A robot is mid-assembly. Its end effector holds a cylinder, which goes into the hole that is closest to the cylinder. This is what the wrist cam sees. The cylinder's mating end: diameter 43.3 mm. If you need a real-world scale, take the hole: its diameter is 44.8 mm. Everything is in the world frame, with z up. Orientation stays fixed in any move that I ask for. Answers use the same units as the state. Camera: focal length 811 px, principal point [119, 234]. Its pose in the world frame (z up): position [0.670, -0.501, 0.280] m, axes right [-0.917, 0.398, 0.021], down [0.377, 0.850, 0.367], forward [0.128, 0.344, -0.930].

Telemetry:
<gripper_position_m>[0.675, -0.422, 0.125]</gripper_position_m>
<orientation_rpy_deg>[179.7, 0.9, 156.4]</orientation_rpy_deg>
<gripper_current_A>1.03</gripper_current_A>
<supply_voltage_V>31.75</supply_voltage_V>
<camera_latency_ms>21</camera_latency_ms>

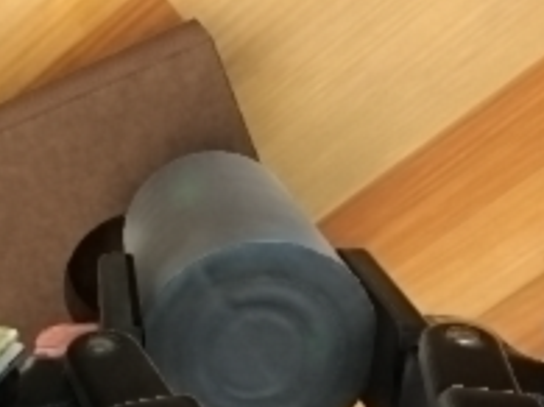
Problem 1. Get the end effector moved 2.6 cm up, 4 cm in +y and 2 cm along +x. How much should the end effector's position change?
[0.020, 0.040, 0.026]
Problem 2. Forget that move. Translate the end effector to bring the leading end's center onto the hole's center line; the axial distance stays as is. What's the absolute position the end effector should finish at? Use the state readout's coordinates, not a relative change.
[0.697, -0.409, 0.125]
